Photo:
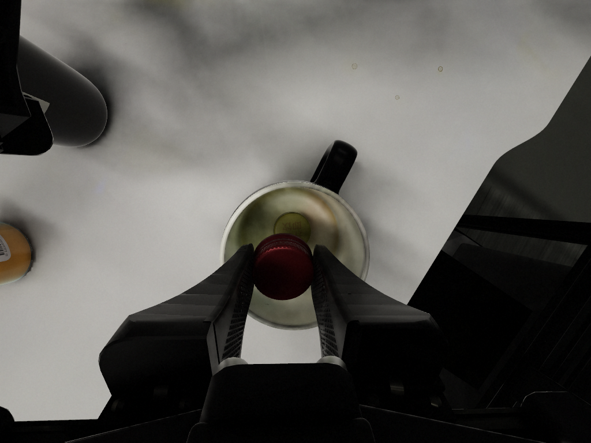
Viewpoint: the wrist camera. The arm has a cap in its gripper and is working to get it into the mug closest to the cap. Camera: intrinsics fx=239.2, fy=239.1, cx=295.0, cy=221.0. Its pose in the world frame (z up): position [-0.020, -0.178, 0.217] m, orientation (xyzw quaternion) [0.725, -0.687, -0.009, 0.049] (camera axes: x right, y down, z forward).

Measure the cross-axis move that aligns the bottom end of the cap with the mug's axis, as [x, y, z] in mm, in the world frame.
[0.5, -7.1, 0.0]
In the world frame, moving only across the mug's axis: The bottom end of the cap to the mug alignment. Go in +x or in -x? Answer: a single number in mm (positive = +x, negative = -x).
0.5
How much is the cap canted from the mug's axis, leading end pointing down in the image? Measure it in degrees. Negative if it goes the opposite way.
-13.9
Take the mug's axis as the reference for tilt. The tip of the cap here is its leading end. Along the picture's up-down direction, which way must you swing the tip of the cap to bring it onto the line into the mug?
Downward
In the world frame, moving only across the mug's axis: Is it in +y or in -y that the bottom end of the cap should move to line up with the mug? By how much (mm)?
7.1 mm -y
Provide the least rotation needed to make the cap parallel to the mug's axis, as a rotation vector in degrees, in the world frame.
[-1, 14, 0]
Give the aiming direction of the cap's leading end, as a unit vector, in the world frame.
[0.24, 0.02, -0.97]
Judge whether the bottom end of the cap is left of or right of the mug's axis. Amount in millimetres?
7.1 mm left
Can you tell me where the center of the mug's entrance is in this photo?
(296, 258)
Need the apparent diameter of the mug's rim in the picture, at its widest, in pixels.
142
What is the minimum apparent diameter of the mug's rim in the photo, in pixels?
139
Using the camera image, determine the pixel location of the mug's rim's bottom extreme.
(296, 326)
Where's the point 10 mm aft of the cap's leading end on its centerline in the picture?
(283, 271)
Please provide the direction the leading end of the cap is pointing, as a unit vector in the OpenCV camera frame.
[-0.06, -0.32, 0.95]
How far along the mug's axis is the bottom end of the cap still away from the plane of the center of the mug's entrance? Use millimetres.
Can't tell exactly from nearly end-on: about 0 to 7 mm. A look from the side would settle it.
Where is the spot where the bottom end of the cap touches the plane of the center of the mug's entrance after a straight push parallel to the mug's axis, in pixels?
(282, 258)
